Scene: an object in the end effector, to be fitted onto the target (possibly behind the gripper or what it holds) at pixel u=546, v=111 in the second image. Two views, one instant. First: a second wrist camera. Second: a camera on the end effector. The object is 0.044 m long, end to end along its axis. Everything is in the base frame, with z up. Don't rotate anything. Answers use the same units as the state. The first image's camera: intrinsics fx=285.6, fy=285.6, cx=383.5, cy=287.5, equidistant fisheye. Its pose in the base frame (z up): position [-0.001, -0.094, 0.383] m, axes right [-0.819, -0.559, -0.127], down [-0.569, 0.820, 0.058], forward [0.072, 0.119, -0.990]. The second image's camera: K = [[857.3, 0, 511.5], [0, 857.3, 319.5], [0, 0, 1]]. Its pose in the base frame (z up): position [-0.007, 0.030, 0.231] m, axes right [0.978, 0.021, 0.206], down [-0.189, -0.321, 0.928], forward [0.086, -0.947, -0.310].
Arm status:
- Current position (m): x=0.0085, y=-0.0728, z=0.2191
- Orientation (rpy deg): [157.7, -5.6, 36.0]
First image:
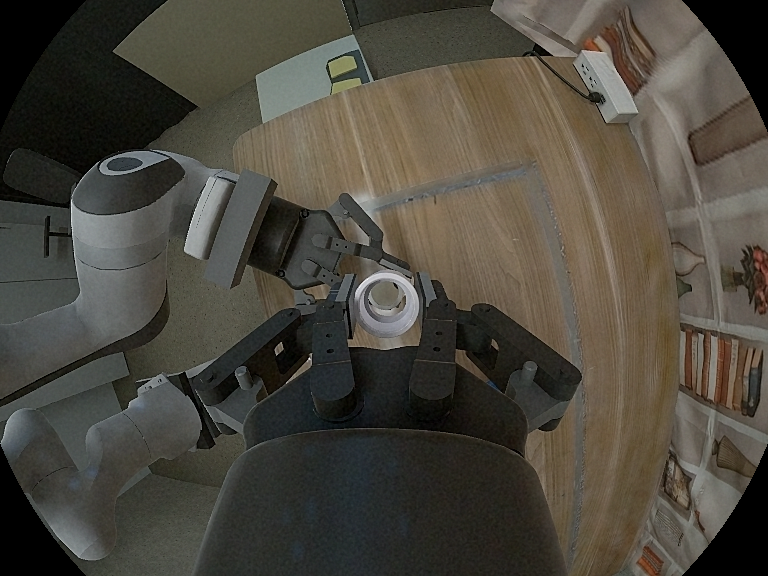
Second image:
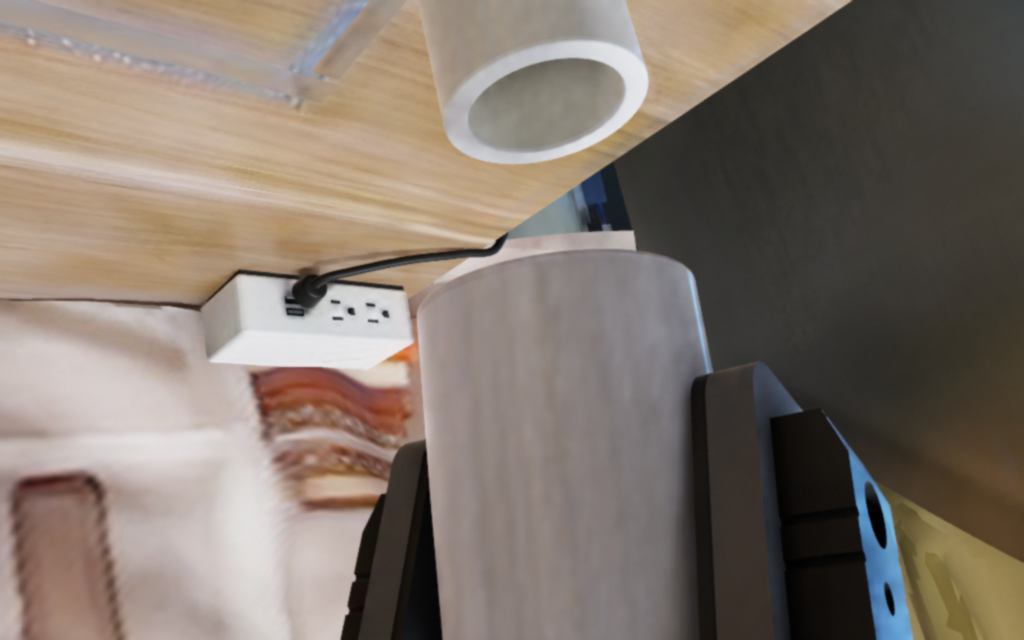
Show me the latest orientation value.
[157.7, -5.6, 36.0]

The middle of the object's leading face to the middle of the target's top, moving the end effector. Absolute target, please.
x=0.0129, y=-0.0701, z=0.1944

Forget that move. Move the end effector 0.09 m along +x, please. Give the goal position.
x=0.0985, y=-0.0728, z=0.2191
